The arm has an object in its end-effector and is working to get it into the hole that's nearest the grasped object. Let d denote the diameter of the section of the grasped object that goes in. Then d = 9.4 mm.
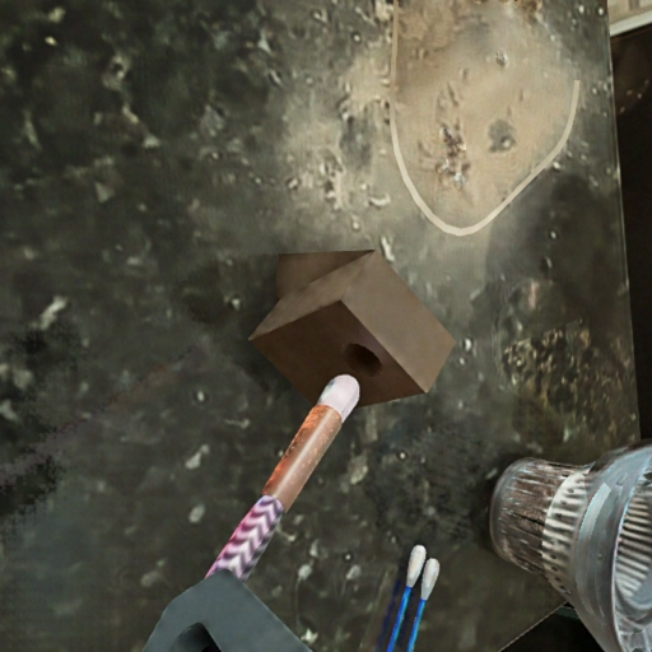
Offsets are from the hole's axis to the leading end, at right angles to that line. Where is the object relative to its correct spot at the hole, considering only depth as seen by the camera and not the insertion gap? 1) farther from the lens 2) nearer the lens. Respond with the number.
1
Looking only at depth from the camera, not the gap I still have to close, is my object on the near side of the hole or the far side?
It's on the far side.
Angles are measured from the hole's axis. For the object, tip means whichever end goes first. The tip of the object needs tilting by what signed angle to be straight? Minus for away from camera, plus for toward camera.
+10.7°
